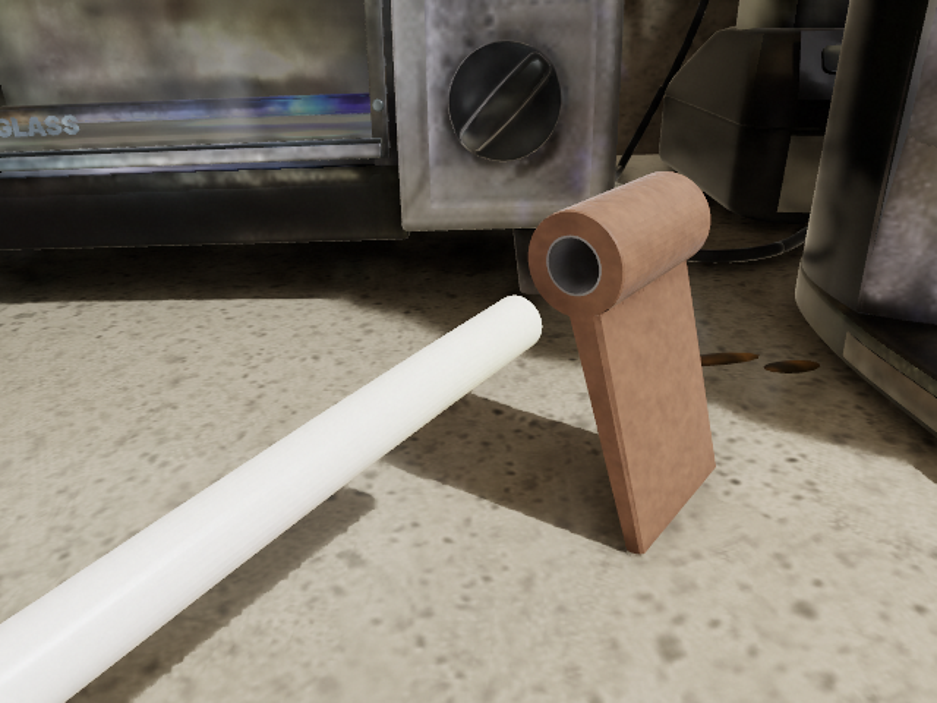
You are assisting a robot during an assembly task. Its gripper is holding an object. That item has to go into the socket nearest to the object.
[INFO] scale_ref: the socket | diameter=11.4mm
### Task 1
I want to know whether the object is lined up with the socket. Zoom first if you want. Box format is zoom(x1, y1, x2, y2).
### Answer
zoom(410, 200, 670, 460)
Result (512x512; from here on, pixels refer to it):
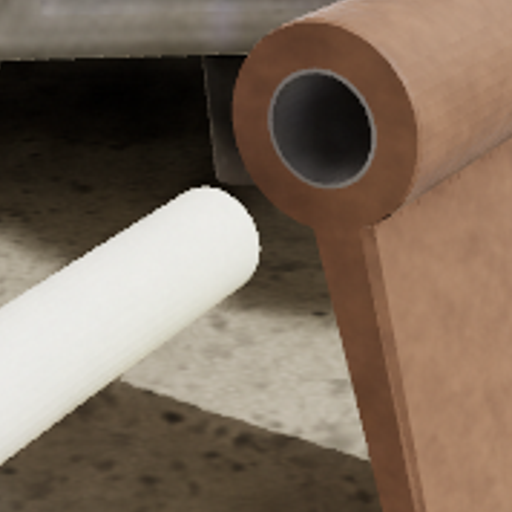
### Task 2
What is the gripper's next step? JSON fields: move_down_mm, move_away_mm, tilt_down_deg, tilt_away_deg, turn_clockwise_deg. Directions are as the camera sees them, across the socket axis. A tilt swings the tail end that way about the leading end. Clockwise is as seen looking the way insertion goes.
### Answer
{"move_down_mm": -4.1, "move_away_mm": -5.1, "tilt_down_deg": -3, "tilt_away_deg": -3, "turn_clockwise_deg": 0}
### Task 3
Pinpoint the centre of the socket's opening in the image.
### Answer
[320, 129]
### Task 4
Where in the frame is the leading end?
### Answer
[225, 230]
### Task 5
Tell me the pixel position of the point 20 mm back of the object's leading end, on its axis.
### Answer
[88, 321]
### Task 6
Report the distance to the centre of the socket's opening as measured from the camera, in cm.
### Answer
13.9 cm
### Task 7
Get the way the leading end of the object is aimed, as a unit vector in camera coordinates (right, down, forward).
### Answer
[0.64, -0.42, 0.65]
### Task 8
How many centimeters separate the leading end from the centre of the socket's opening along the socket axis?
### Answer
1.39 cm
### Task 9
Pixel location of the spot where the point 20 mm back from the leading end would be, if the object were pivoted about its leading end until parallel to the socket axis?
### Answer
[89, 307]
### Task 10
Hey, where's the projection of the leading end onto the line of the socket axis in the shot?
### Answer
[240, 171]
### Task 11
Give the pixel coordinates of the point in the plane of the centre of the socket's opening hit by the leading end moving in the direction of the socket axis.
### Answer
[304, 185]
